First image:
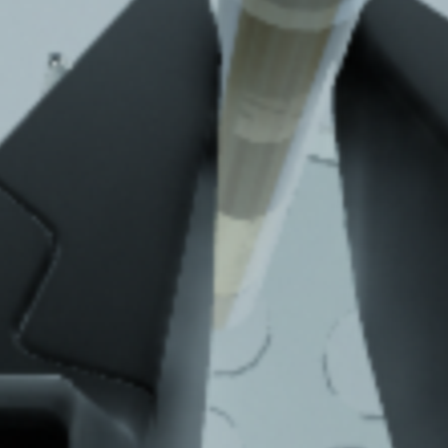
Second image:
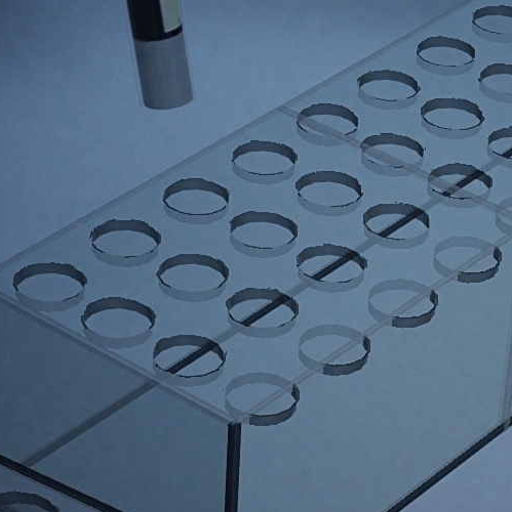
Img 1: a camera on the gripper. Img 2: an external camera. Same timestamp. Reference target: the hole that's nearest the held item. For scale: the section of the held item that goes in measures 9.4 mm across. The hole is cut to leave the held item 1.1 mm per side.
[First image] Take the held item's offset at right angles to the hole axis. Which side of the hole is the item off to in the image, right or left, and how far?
Left, 1 mm
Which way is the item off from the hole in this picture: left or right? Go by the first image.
left
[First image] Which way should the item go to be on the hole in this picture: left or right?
right
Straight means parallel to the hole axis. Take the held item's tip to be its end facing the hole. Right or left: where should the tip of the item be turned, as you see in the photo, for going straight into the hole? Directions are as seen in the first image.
right
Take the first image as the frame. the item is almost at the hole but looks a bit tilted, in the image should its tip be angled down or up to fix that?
its tip should be angled up.
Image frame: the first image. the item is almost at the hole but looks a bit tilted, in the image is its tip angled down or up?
its tip is angled down.
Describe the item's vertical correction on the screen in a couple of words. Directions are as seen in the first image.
Move it down
